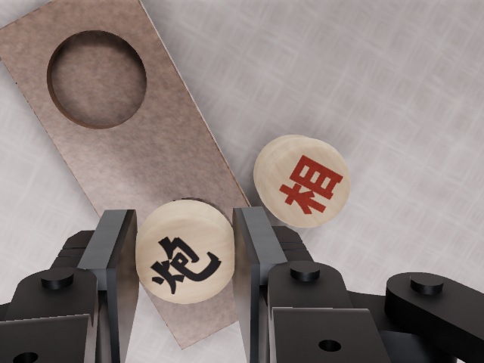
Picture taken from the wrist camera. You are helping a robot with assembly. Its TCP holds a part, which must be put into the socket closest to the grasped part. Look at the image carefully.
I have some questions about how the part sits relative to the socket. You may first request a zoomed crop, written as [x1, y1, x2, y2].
[70, 100, 300, 330]
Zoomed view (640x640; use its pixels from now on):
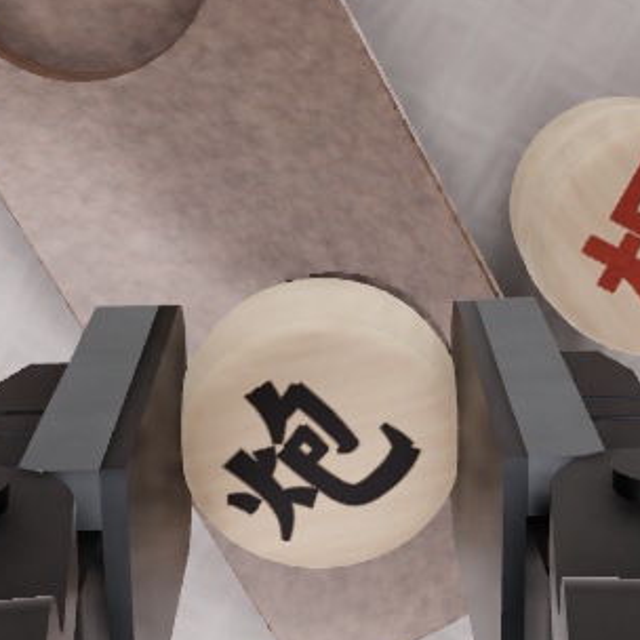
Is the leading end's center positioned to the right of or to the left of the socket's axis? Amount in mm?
1.1 mm left
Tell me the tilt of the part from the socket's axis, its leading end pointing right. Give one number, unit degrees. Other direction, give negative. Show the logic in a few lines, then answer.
Leading end at [322, 393]
10 mm back along its center line: [322, 450]
If it were straight, that would be at [323, 434]
The difference has a component of 2.0 px left
At about 12.18 px/mm, that's 2.0 / 12.18 = 0.2 mm
Its back end leans asin(0.2 / 10) = 1° that way, so its leading end points right
=> 1
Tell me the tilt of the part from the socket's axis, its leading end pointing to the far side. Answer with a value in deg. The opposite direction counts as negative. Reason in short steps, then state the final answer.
If it were straight, the part would be seen about 20° from end-on
It's seen about 28° from end-on
Its back end leans 28 - 20 = 8° to the far side, so its leading end points to the near side
=> -8
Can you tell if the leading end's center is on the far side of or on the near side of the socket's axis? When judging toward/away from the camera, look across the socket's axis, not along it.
near side
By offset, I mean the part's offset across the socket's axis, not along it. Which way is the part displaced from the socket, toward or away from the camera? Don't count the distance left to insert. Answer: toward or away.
toward
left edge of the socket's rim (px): [206, 400]
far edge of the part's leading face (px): [328, 507]
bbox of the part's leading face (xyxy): [188, 271, 454, 507]
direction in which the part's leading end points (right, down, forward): [-0.09, -0.38, 0.92]
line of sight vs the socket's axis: 20 degrees
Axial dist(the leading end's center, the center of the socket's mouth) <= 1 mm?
no
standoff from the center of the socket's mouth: 28.1 mm
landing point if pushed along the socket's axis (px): [318, 301]
